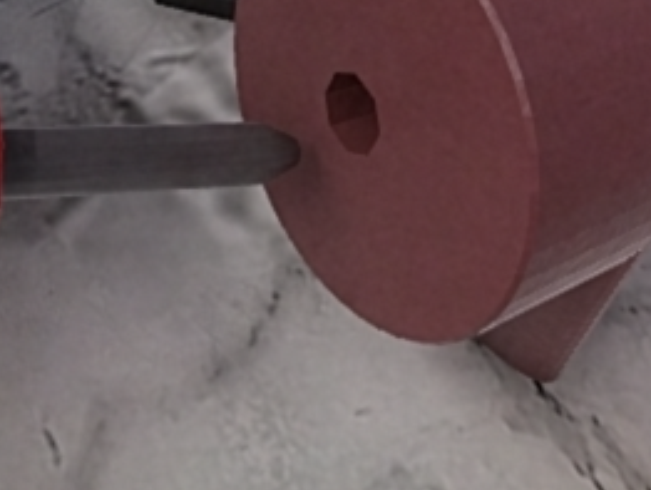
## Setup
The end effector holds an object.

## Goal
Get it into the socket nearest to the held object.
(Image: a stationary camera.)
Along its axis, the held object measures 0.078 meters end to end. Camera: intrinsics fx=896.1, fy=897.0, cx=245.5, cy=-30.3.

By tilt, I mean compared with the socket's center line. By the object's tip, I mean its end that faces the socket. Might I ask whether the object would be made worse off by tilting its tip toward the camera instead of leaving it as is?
Yes
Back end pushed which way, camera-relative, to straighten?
Toward the camera.
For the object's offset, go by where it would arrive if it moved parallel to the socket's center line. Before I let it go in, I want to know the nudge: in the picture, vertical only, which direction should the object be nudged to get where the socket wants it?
Up
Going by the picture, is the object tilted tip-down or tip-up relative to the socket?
tip-down
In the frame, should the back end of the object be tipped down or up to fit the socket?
down
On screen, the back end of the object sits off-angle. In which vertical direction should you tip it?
Down
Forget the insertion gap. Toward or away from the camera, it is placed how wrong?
Too far away from the camera
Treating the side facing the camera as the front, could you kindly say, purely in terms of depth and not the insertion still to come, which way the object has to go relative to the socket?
Toward the front
